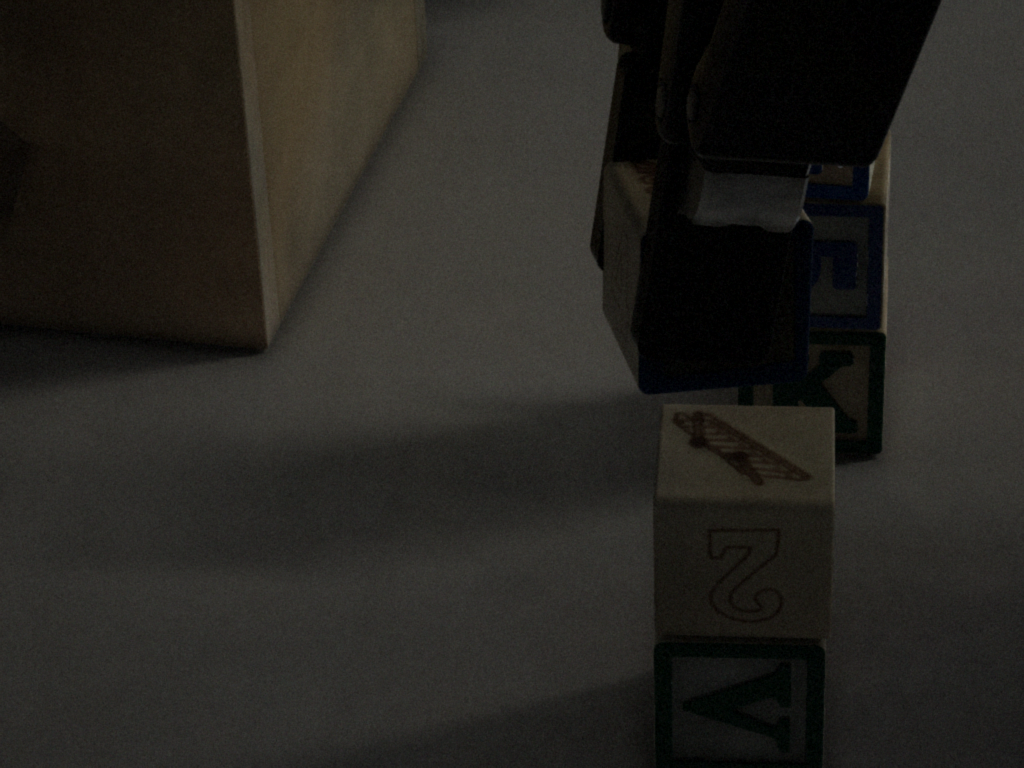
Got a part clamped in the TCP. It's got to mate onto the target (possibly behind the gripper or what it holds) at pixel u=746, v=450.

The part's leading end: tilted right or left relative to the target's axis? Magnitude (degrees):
Left, 1°
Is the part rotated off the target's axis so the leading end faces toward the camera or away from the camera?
Toward
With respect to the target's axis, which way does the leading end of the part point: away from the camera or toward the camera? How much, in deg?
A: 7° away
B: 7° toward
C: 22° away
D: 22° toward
B
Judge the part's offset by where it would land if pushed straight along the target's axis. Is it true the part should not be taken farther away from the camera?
No
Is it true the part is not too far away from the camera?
Yes
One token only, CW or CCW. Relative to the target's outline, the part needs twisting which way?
CW
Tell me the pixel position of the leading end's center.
(702, 349)
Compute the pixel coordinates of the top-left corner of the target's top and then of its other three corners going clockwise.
(660, 400), (836, 403), (836, 503), (651, 499)
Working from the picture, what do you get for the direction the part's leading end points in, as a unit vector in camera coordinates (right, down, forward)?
[0.01, 0.89, 0.46]
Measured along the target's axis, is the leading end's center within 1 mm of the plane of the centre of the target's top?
No
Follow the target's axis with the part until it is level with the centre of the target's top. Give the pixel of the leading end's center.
(702, 456)
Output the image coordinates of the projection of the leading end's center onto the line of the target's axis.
(746, 343)
